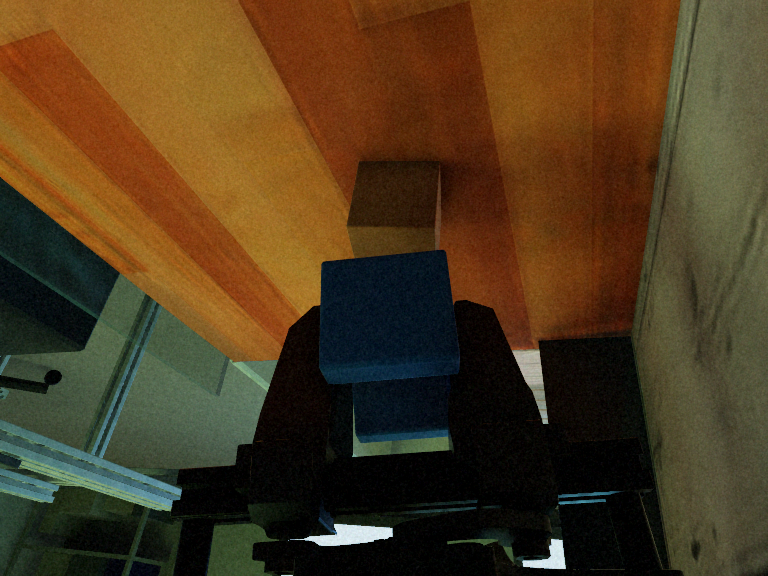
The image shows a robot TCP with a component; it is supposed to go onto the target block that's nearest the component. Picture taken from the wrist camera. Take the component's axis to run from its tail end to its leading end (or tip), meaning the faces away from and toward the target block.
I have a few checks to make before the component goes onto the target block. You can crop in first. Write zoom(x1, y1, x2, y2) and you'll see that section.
zoom(280, 60, 690, 470)
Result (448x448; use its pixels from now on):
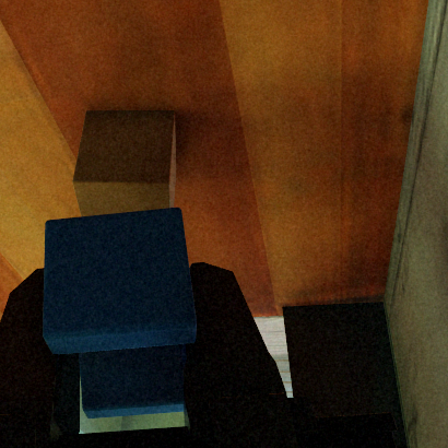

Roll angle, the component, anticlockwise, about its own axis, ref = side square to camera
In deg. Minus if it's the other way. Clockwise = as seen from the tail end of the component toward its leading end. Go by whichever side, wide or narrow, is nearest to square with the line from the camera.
3

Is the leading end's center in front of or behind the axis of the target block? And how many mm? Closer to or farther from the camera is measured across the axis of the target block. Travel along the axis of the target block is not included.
in front, 14.5 mm
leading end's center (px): [124, 277]
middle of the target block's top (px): [124, 212]
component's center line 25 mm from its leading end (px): [130, 369]
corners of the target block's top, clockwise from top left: [70, 181], [170, 182], [172, 241], [85, 238]
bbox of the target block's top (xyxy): [70, 181, 172, 241]
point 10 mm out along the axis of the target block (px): [121, 239]
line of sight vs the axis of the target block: 54 degrees
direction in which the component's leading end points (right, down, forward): [-0.05, -0.85, 0.53]
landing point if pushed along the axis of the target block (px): [135, 184]
